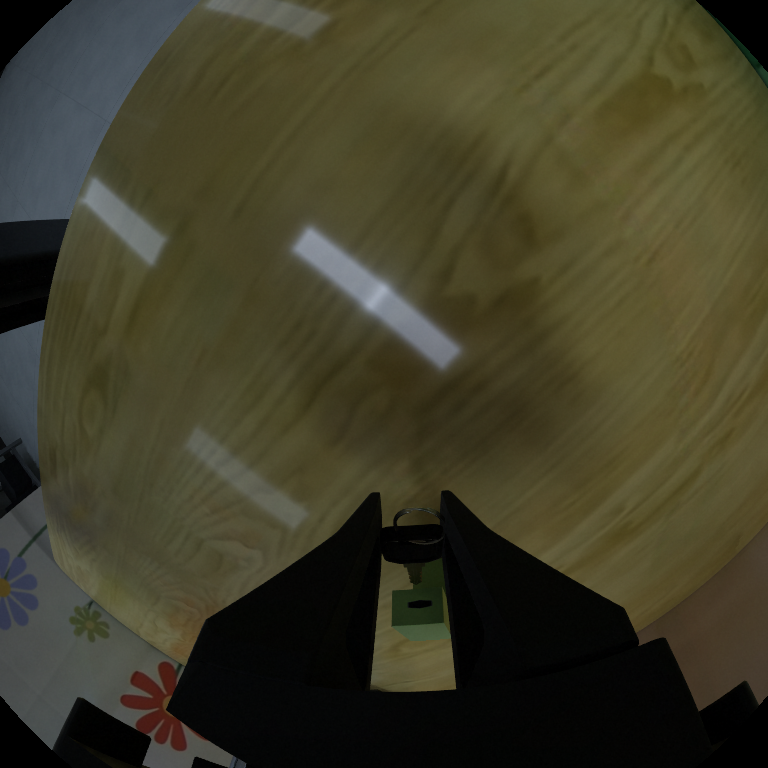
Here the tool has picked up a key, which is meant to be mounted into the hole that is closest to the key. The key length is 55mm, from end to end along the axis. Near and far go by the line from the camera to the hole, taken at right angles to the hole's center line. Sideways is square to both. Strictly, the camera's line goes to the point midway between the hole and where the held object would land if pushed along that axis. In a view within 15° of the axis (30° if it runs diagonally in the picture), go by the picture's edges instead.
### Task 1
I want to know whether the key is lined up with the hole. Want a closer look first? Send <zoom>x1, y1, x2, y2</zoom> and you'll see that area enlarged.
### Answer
<zoom>350, 540, 450, 640</zoom>
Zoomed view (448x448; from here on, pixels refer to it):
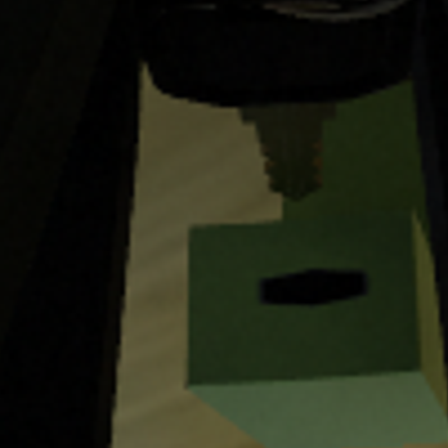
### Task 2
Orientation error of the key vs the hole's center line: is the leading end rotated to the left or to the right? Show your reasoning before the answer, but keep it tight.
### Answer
Leading end at (296, 194)
30 mm back along its center line: (282, 50)
If it were straight, that would be at (228, 78)
The difference has a component of 60.3 px to the right
At about 13.03 px/mm, that's 60.3 / 13.03 = 4.6 mm
Its back end leans asin(4.6 / 30) = 9° that way, so its leading end points to the left
=> Left
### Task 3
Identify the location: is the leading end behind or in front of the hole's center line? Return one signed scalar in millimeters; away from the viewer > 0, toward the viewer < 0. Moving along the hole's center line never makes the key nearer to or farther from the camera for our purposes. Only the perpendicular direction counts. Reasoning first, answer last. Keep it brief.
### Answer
Leading end at (296, 194), hole at (313, 287)
Gap along the axis ≈ 2.7 mm
Pushed straight in, it lands at (301, 202)
Its miss has a component of 79.8 px away from the viewer
Scale that way ≈ 9.73 px/mm
Offset = 79.8 / 9.73 = 8.2 mm
=> 8.2
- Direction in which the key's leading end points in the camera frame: [0.11, 0.83, 0.55]
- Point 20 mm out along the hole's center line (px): (272, 229)
